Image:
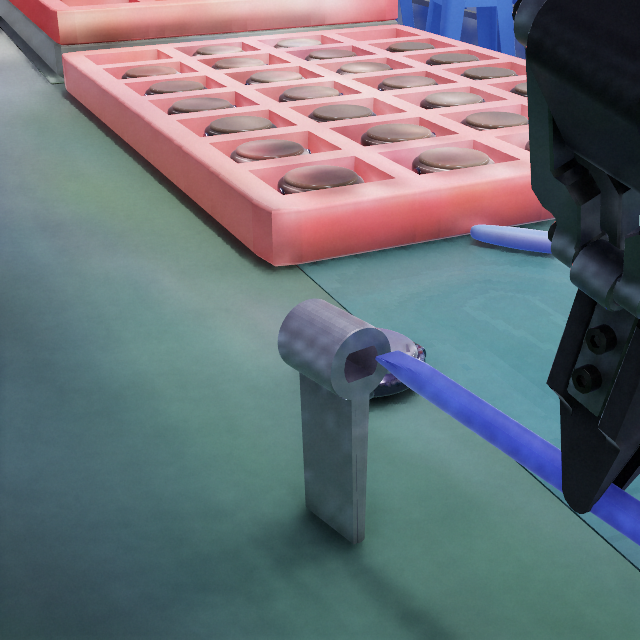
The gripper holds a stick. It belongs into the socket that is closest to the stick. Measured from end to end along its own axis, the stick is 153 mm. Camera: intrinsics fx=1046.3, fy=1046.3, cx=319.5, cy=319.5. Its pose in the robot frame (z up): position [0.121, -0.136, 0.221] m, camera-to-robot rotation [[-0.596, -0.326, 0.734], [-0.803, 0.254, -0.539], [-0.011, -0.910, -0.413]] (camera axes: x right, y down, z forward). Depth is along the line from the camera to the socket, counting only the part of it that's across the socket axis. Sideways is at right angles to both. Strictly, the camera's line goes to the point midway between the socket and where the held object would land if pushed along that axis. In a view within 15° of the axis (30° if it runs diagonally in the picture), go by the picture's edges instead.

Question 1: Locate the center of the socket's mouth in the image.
(361, 364)
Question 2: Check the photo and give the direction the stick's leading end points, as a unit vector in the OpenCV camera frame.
[-0.56, -0.38, 0.73]
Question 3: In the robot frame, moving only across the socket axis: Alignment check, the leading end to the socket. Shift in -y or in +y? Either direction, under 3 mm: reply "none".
+y
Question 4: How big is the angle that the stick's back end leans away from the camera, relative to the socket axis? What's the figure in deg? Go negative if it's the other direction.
0
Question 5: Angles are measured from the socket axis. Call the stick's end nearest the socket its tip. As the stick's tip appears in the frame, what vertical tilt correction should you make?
Tip tilted down
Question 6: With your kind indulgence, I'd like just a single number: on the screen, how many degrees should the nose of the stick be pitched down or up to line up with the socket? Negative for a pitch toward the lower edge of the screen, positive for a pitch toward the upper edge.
-4°
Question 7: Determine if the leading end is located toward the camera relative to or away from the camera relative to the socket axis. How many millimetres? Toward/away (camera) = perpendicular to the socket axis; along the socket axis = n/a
Away, 4.5 mm
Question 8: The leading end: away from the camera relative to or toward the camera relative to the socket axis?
Away
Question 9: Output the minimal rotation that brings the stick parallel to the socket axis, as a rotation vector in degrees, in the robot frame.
[0, 3, 2]
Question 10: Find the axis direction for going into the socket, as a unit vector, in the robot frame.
[1.00, 0.00, 0.00]
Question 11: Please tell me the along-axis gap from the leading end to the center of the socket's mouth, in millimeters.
2.4 mm
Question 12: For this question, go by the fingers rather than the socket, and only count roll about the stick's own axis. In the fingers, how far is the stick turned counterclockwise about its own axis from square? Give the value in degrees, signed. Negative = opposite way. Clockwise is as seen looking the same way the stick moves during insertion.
-1
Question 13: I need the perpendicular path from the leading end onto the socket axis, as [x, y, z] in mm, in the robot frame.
[0.0, 7.2, -1.8]
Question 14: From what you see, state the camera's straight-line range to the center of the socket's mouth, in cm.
29.8 cm
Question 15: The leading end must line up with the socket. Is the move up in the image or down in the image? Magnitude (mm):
Down, 5.9 mm
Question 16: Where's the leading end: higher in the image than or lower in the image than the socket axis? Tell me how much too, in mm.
Higher, 5.9 mm
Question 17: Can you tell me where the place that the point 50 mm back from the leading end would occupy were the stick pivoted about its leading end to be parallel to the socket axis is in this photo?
(514, 424)
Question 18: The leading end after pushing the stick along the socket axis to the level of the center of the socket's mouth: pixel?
(380, 351)
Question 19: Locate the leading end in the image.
(386, 354)
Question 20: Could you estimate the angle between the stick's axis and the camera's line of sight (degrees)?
47°
